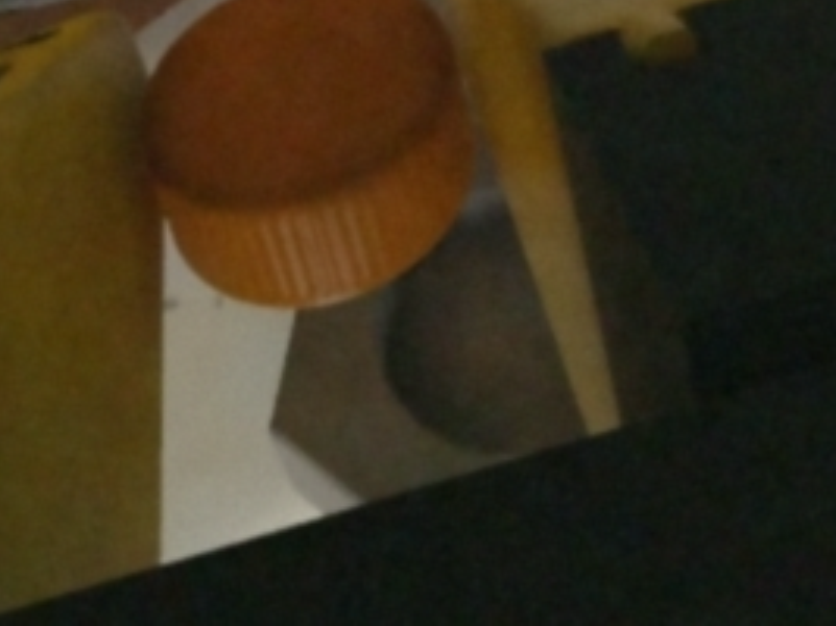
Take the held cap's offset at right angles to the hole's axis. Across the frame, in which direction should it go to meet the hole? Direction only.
right
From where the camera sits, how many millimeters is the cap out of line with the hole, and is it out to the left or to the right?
15 mm, to the left
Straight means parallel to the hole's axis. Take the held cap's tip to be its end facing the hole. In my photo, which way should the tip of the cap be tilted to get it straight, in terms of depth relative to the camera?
Away from the camera
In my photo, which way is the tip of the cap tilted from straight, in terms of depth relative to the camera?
Toward the camera
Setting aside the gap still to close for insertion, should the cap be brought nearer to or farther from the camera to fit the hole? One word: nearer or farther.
farther
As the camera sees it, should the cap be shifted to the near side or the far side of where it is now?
the far side
